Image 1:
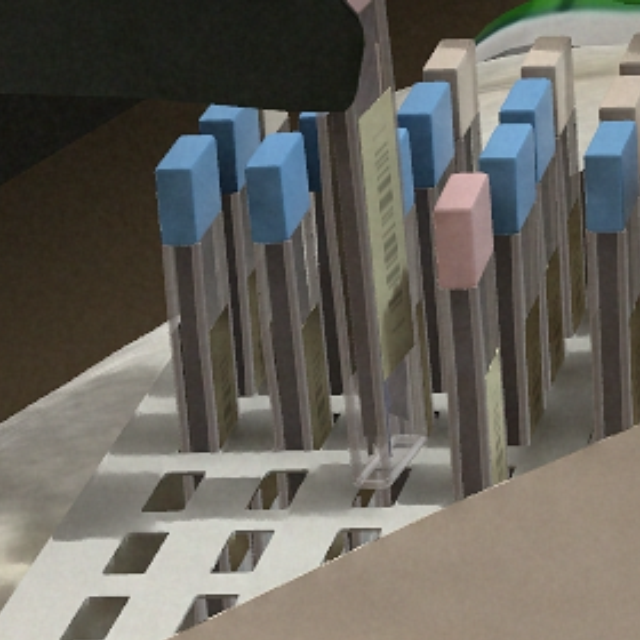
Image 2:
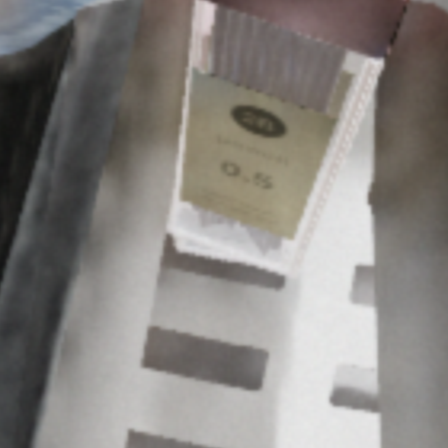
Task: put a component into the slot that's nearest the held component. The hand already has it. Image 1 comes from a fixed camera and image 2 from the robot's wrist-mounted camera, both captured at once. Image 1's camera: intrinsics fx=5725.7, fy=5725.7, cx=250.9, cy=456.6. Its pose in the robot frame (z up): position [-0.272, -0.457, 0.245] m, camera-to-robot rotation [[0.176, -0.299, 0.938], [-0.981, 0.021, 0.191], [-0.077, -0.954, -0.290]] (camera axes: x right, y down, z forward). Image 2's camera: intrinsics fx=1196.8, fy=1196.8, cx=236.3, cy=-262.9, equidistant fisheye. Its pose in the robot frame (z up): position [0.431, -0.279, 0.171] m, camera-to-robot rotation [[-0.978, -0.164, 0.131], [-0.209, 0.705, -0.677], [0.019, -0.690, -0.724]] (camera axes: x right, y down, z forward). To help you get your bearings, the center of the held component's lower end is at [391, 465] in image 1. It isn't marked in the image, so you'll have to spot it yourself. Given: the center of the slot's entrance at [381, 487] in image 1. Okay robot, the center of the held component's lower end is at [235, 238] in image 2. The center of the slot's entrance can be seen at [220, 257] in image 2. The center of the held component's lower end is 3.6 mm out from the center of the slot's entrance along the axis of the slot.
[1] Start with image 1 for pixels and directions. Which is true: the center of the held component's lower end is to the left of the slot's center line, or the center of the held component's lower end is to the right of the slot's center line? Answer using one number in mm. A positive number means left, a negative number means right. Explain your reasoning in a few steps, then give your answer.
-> Leading end at [391, 465], slot at [381, 487]
Gap along the axis ≈ 3.6 mm
Pushed straight in, it lands at [393, 490]
Its miss has a component of 11.7 px right
Scale that way ≈ 7.56 px/mm
Offset = 11.7 / 7.56 = 1.5 mm
Final answer: -1.5
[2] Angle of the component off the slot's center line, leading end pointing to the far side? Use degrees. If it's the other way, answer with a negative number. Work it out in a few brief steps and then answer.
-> If it were straight, the component would be seen about 73° from end-on
It's seen about 70° from end-on
Its top leans 73 - 70 = 3° to the near side, so its leading end points to the far side
Final answer: 3
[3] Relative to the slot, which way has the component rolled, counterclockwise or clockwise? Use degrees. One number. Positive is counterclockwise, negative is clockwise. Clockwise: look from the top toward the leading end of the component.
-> -8
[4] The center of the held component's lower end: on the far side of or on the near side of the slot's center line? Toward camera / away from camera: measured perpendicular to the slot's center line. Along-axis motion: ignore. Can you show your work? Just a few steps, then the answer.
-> Image 1: leading end at [391, 465], slot at [381, 487]
Image 2: leading end at [235, 238], slot at [220, 257]
Let g be the gap along the axis, d the offset away from image 1's camera, and s the offset to the right in image 1
s ≈ 1.6 mm
In image 1 it looks 2.9 mm out along the axis: 0.95 g + 0.3 d = 2.9
In image 2 it looks 1.8 mm across the axis (right is positive): -1.0 d + 0.02 s = 1.8
Solving: g = 3.6 mm, d = -1.8 mm
Final answer: Near side
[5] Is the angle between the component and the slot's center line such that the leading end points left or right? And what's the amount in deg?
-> 1 degree right
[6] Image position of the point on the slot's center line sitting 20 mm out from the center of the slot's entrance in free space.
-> [371, 342]
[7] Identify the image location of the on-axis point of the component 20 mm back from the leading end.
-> [377, 322]
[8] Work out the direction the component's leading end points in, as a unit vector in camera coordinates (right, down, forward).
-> [0.10, 0.94, 0.34]
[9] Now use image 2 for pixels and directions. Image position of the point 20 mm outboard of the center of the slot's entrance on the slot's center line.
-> [221, 203]
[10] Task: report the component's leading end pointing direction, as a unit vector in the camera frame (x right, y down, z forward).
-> [-0.07, 0.67, 0.74]
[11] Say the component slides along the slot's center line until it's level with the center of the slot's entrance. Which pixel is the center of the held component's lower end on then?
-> [234, 247]
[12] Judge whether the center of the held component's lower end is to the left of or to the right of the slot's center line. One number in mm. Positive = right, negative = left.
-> 1.8
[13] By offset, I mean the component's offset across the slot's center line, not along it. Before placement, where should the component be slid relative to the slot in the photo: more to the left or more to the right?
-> It should be slid more to the left.
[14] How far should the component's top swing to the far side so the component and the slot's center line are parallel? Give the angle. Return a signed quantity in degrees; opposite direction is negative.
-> 1
